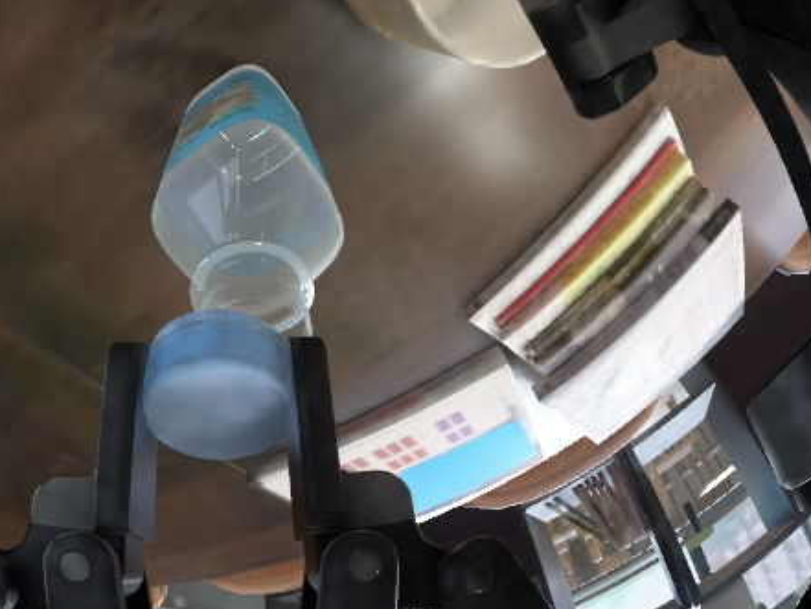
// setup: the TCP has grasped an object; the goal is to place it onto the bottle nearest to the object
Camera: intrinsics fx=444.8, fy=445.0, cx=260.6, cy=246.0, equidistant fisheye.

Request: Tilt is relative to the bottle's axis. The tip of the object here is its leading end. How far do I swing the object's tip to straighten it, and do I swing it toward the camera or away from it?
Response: 6°, toward the camera
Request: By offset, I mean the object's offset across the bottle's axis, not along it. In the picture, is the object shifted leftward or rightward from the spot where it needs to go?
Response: It's shifted leftward.
